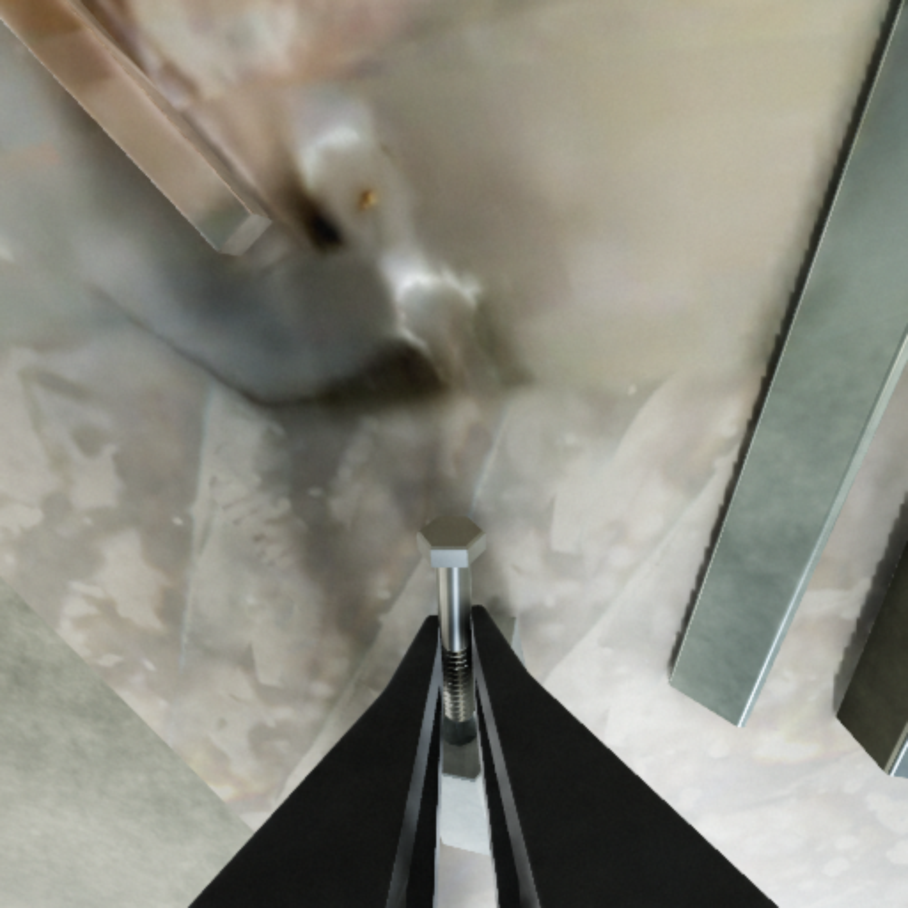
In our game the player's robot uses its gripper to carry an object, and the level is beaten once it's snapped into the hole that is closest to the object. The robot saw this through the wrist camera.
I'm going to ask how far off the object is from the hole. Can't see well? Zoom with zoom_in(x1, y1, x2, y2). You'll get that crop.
zoom_in(350, 600, 530, 780)
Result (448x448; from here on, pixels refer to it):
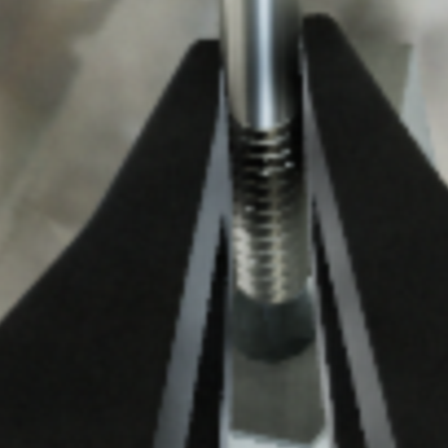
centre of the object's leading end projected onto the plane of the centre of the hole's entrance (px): (278, 295)
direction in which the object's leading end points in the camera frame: [0.04, 0.93, 0.37]
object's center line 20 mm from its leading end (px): (265, 129)
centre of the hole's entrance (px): (276, 313)
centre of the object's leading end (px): (272, 274)
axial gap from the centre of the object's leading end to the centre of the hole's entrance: 3.0 mm
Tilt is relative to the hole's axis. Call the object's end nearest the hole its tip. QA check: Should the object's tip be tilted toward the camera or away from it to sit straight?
The tip should be tilted 4° toward the camera.
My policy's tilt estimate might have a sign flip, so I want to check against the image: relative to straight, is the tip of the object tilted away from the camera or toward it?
The tip is tilted away from the camera.
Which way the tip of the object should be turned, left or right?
It should be turned to the right.
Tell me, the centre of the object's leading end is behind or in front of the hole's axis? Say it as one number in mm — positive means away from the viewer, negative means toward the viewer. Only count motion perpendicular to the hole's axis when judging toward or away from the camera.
+1.9
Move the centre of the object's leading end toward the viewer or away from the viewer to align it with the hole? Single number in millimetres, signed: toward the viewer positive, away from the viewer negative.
+1.9
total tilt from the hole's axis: 10°
